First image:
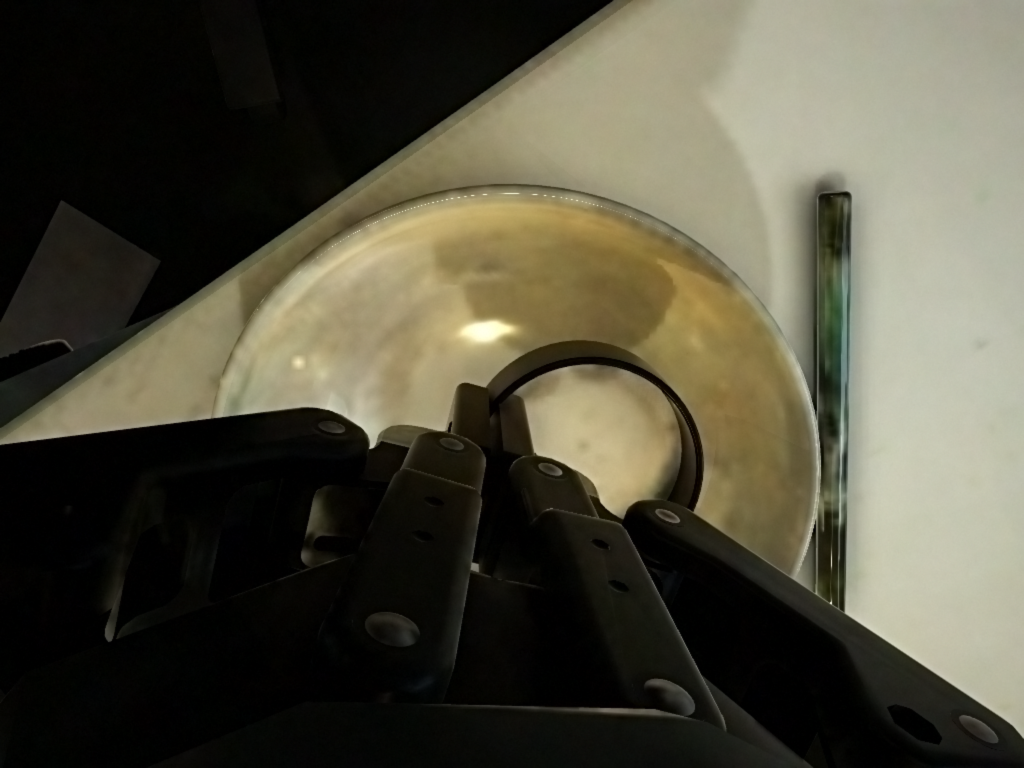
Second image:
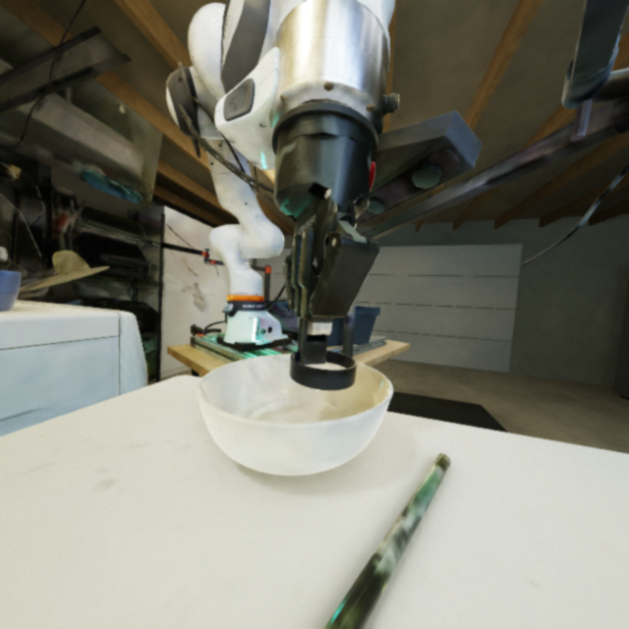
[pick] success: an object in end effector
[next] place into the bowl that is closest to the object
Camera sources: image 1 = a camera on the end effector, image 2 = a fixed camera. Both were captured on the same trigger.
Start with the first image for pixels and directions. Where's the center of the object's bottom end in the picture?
[575, 449]
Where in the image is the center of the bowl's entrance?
[509, 498]
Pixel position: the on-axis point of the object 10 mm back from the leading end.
[582, 466]
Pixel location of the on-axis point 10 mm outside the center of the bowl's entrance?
[510, 519]
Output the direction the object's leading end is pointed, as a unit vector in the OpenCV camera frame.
[-0.09, -0.29, 0.95]
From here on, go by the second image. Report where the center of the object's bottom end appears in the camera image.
[322, 376]
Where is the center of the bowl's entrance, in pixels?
[297, 376]
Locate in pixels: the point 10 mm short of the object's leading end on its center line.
[323, 363]
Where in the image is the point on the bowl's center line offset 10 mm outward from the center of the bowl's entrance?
[297, 363]
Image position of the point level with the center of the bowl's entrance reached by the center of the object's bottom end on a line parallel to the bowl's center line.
[321, 378]
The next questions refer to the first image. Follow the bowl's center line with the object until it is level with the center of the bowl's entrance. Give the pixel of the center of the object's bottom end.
[574, 446]
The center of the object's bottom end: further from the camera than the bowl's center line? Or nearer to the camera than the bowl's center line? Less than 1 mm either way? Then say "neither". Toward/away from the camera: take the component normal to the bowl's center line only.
nearer
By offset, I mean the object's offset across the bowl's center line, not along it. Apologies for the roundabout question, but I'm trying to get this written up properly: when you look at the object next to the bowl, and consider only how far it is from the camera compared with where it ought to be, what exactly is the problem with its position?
It's too close to the camera
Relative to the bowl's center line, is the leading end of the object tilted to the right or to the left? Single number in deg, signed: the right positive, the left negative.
-4
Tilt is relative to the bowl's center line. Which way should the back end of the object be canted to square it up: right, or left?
It should be canted left.
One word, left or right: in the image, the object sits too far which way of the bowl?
right
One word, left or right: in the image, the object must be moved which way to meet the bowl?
left
